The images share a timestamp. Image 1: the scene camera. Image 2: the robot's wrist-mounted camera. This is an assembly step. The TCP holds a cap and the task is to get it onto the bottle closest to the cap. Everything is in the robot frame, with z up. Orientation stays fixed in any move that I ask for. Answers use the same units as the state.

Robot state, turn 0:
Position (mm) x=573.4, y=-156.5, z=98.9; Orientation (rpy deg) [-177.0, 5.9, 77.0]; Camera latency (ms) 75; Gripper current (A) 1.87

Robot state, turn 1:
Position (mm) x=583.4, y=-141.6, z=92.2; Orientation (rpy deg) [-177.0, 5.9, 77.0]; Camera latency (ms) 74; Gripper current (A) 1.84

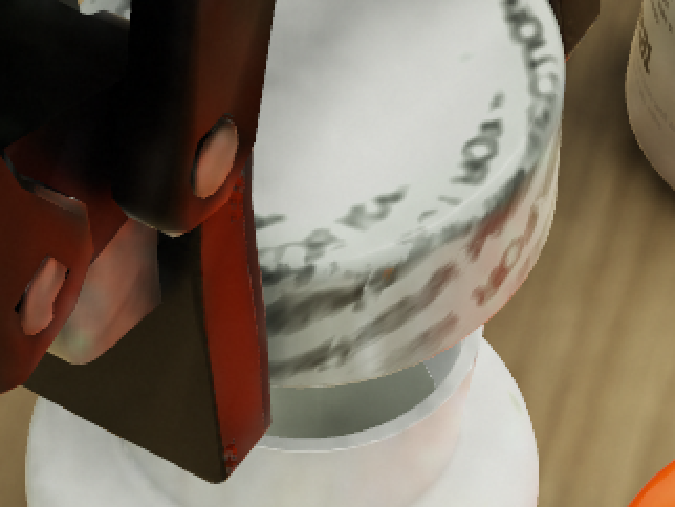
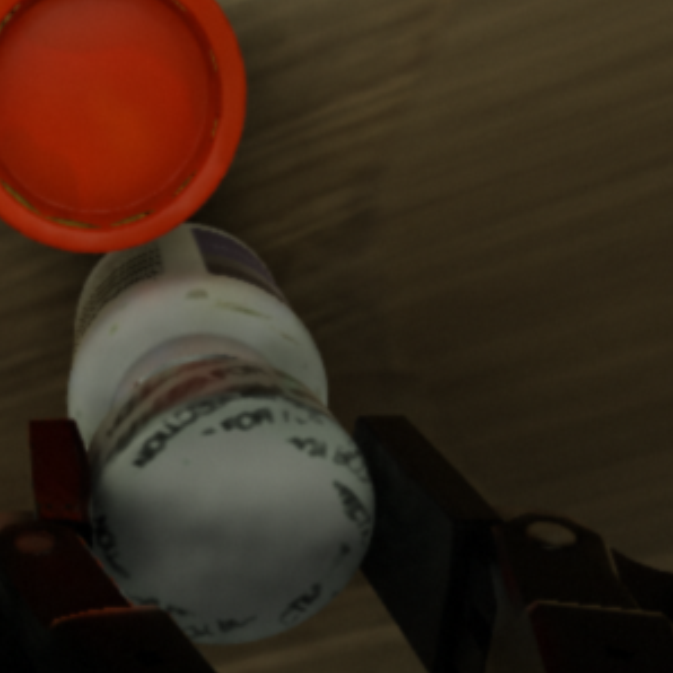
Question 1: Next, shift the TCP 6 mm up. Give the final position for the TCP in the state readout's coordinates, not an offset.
x=583.4, y=-141.6, z=98.2
